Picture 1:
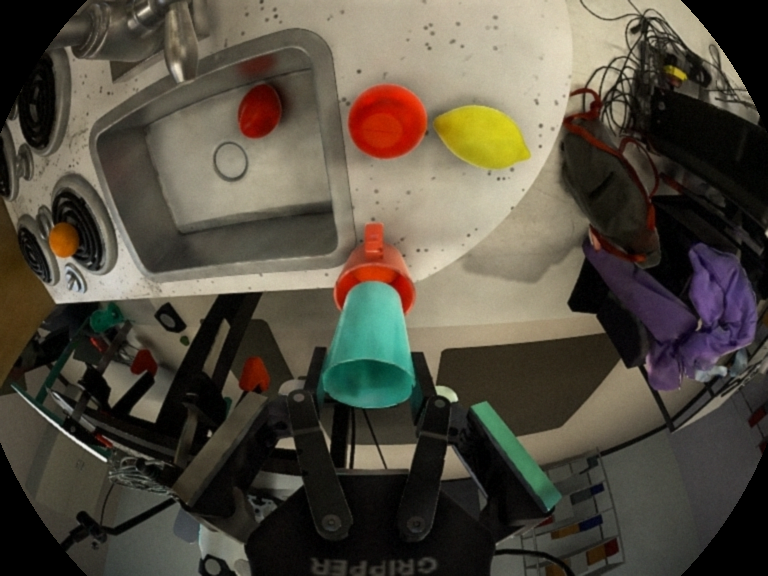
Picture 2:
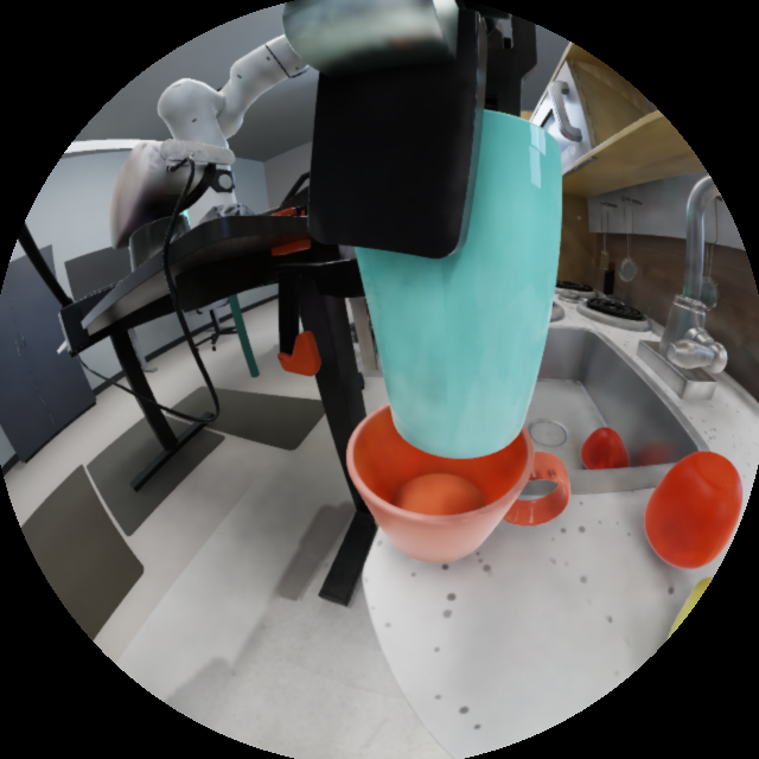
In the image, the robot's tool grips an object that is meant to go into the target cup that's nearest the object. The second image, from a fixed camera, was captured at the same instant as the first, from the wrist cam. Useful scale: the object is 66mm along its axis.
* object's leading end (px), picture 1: (373, 302)
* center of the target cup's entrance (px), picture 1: (374, 297)
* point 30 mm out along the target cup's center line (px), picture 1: (373, 328)
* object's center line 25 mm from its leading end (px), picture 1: (371, 329)
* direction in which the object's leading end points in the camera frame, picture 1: [0.01, -0.63, 0.78]
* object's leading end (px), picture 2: (458, 414)
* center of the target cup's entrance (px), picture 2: (440, 440)
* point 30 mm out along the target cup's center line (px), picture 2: (440, 347)
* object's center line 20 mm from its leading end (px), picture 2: (460, 347)
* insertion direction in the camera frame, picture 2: [0.12, 0.88, 0.46]
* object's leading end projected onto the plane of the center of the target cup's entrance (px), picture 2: (456, 441)
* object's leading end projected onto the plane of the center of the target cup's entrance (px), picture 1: (373, 292)

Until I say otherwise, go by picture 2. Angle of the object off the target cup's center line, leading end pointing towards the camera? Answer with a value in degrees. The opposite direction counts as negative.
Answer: 0

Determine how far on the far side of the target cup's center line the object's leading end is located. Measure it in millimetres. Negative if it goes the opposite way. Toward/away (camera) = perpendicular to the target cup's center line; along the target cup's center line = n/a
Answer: 0

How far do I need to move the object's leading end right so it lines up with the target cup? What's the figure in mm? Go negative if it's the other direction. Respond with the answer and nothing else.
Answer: -5

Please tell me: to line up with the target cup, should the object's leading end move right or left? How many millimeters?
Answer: 5 mm left
